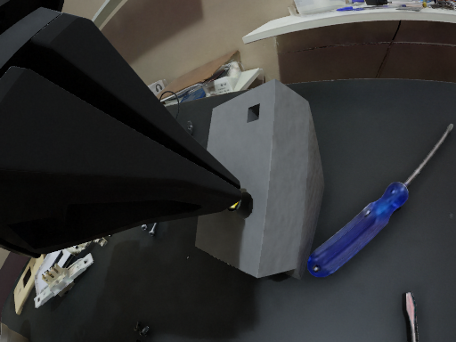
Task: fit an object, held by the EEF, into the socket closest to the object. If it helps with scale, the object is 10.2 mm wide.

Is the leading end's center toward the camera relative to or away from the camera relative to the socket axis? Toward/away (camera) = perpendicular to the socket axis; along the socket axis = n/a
away
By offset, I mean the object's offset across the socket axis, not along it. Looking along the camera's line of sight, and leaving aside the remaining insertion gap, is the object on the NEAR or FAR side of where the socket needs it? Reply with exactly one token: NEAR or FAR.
FAR
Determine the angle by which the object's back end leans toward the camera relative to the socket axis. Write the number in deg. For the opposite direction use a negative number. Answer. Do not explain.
-1
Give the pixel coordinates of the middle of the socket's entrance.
(244, 205)
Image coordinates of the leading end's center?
(235, 199)
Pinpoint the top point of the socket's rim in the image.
(245, 191)
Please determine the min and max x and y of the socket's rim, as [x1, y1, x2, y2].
[235, 192, 253, 218]
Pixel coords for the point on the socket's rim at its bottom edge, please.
(242, 218)
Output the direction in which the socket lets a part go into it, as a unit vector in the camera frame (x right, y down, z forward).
[0.80, 0.17, 0.57]
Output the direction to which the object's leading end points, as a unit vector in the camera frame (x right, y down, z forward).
[0.81, 0.16, 0.56]
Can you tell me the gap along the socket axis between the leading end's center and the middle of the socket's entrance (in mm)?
1.9 mm
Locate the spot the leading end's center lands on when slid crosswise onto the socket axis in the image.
(240, 204)
